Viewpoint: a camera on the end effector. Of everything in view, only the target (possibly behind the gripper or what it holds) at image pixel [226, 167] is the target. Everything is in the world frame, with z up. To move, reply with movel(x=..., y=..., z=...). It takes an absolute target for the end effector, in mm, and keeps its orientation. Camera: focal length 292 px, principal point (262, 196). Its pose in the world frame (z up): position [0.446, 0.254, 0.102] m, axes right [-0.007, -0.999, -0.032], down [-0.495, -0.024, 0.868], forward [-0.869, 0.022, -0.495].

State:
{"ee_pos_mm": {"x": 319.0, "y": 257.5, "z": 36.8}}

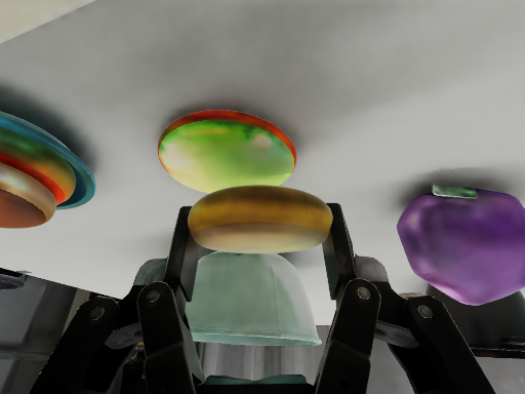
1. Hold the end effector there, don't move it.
movel(x=319.0, y=257.5, z=36.8)
